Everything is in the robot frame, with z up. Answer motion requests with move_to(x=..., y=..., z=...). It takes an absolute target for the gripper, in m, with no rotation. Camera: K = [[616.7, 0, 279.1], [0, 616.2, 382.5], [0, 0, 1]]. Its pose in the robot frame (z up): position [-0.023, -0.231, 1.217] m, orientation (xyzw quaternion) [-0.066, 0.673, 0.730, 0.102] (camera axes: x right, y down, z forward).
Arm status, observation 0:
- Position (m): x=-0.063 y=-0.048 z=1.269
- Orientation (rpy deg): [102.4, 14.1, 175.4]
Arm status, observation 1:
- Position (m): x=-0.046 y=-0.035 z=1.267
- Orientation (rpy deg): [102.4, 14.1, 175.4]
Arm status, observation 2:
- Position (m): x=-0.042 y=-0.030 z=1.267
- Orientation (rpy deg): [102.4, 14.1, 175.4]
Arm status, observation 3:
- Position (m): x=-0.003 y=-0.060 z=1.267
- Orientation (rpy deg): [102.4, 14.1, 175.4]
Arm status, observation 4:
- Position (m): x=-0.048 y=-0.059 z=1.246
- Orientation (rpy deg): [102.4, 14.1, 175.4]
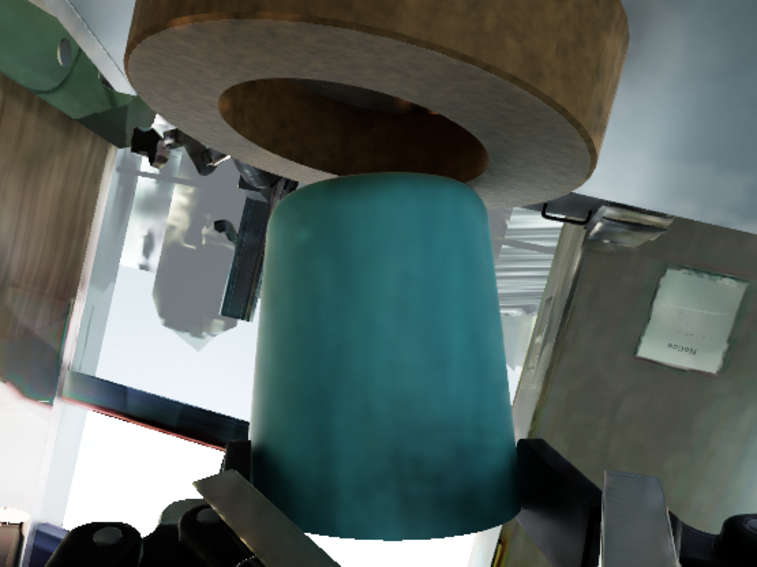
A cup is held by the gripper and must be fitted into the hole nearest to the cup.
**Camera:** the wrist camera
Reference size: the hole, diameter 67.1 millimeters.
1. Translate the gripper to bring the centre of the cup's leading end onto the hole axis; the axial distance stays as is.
move_to(x=-0.039, y=-0.073, z=1.246)
